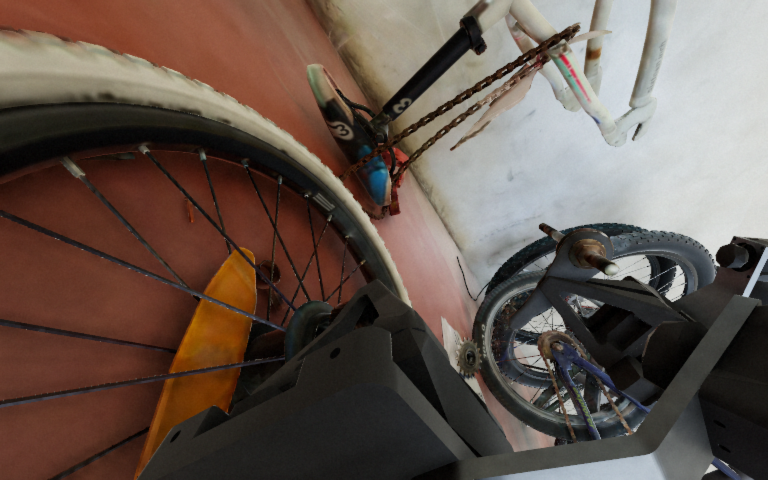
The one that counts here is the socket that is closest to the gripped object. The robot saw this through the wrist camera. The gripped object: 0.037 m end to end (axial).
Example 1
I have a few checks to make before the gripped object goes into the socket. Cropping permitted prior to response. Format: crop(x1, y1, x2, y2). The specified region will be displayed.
crop(280, 240, 440, 400)
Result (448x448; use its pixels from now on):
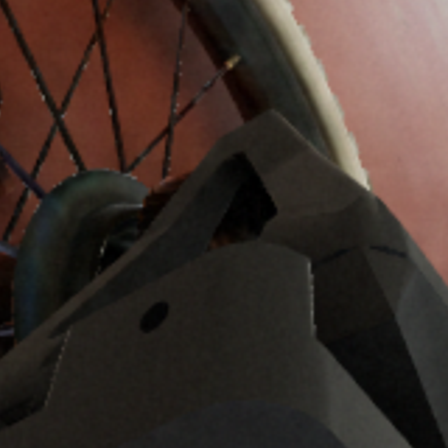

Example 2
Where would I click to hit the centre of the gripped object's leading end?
(172, 233)

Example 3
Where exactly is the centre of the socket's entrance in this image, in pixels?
(156, 294)

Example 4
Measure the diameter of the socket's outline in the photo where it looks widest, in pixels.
173

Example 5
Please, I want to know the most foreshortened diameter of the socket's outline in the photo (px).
104

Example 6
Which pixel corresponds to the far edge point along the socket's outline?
(201, 278)

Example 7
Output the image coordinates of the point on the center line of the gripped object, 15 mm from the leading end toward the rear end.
(223, 220)

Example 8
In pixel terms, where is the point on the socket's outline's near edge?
(102, 314)

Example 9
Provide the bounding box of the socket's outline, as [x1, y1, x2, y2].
[100, 212, 205, 385]

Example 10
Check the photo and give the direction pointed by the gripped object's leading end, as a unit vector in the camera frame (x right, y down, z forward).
[-0.79, 0.34, 0.52]

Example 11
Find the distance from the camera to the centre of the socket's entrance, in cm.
17.0 cm

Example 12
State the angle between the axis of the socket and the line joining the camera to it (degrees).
52

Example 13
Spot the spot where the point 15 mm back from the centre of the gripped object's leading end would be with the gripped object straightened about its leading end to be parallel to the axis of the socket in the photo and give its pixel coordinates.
(229, 215)

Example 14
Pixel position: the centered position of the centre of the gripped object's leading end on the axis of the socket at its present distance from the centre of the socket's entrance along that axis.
(170, 290)

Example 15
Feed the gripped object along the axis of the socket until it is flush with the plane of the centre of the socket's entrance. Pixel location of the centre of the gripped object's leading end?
(159, 238)

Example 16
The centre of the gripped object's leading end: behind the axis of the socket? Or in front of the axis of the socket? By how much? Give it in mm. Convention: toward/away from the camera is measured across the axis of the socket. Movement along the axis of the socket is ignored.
5.2 mm behind

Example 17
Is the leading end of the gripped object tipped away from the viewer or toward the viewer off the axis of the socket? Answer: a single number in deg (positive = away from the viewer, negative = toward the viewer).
9

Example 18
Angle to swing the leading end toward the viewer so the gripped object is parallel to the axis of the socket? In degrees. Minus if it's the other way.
9

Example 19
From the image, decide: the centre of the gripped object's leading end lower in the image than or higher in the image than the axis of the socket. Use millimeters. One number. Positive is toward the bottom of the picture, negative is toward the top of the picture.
-11.0

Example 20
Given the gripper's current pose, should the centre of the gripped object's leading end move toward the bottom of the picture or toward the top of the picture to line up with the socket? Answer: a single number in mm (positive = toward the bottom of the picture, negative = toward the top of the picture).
11.0

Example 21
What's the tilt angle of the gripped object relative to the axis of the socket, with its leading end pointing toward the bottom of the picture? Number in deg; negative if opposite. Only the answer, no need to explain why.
-3

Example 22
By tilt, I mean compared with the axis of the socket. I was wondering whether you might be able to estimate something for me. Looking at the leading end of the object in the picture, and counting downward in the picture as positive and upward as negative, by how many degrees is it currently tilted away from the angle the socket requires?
-3°

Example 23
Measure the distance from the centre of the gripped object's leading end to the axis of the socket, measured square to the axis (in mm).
12.2
